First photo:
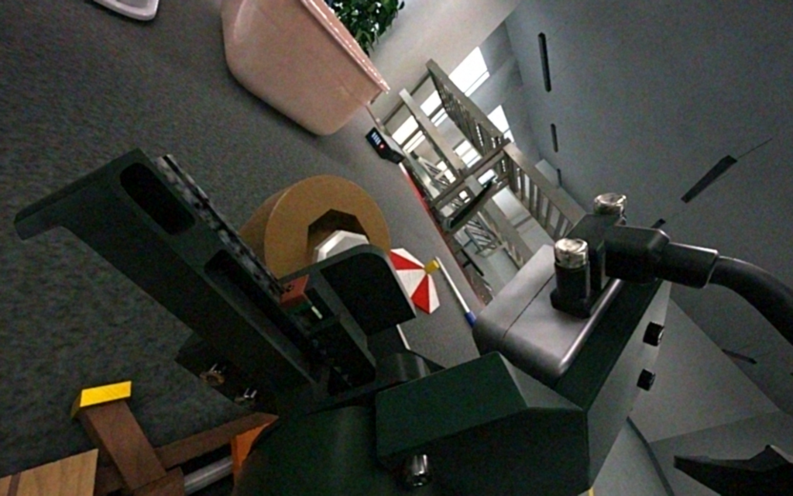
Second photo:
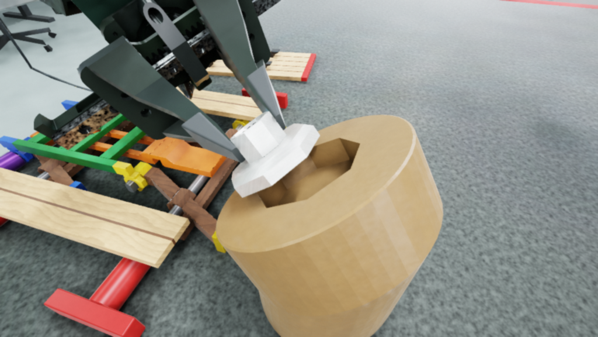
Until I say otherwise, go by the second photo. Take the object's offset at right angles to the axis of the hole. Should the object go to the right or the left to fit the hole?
It should go to the right.

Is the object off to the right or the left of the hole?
It's off to the left.

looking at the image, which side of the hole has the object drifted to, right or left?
left

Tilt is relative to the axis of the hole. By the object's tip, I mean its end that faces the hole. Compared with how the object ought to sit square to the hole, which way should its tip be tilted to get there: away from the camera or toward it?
Away from the camera

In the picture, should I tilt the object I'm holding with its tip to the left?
Yes

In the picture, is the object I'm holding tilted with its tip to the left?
No

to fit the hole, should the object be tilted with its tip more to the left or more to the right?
left

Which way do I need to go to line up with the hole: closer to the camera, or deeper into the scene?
Closer to the camera.
